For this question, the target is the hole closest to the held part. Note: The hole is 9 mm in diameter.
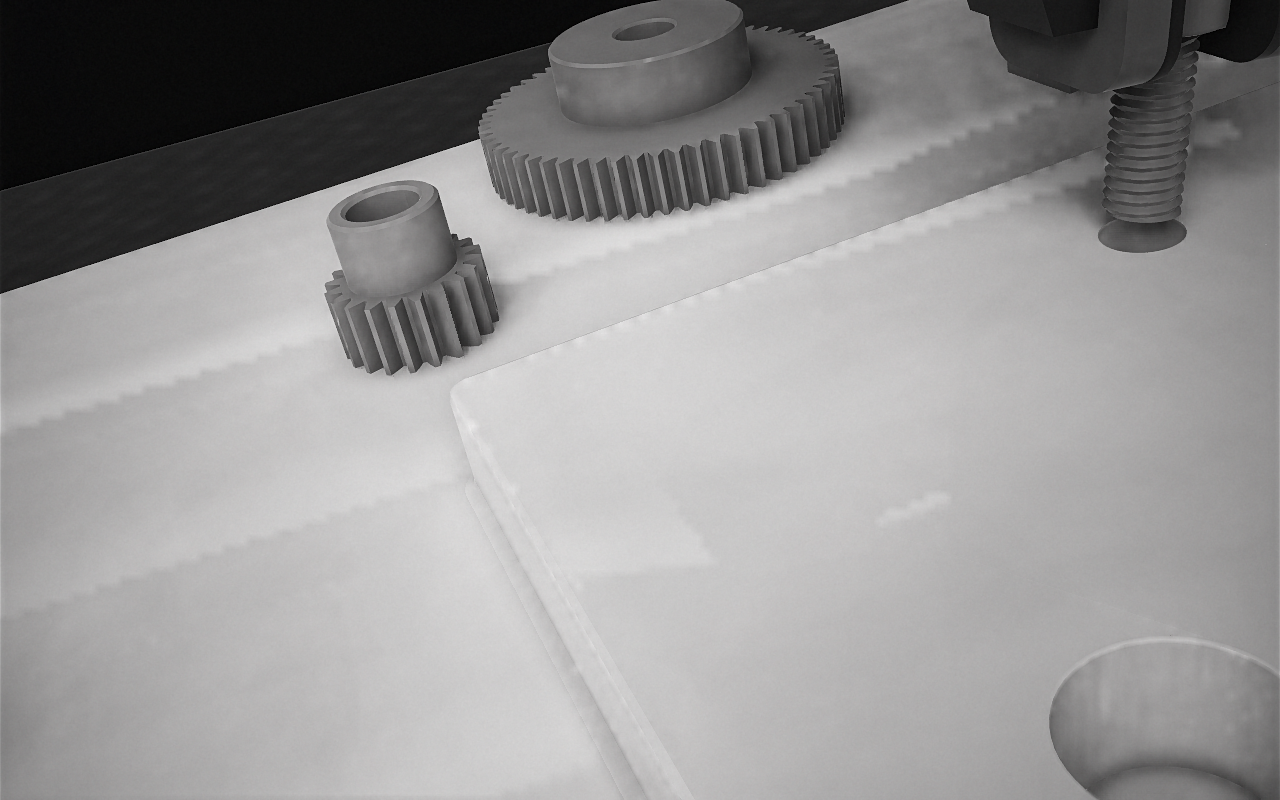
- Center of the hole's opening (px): x=1141, y=232
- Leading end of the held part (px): x=1140, y=209
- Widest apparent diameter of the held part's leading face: 80 px
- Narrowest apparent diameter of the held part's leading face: 27 px
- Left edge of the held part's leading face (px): x=1100, y=208
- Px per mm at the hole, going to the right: 9.7
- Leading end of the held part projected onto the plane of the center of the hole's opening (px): x=1140, y=230
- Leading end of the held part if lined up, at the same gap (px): x=1141, y=211

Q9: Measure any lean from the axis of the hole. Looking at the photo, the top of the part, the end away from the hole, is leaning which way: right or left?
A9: right

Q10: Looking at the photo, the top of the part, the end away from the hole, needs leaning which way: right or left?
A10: left

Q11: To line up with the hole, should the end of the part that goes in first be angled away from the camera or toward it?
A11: away

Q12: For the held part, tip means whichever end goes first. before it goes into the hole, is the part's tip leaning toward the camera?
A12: yes
